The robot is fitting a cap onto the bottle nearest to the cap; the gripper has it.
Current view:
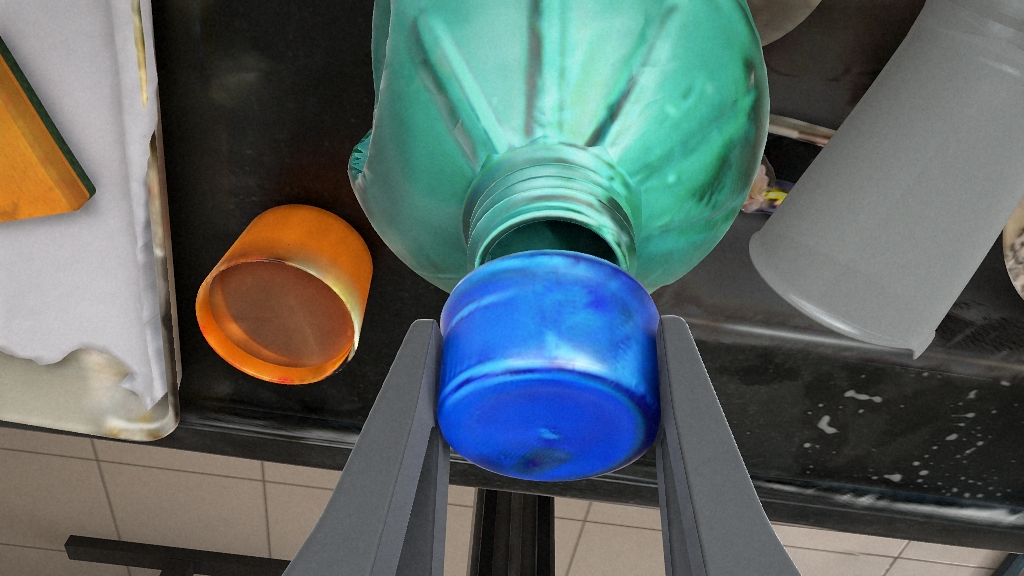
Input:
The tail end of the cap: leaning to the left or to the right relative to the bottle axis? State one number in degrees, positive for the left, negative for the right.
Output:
1

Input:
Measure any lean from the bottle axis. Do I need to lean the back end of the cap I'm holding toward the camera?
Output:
Yes.

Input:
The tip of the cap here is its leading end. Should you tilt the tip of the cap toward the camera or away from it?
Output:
away
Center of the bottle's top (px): [551, 281]
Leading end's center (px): [549, 323]
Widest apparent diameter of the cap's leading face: 216 px
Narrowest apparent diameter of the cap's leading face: 136 px
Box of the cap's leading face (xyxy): [442, 247, 658, 383]
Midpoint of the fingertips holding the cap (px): [548, 332]
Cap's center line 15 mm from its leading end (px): [548, 402]
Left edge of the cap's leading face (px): [442, 322]
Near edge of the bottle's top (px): [551, 213]
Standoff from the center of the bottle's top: 11.5 mm
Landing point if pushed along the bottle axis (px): [549, 281]
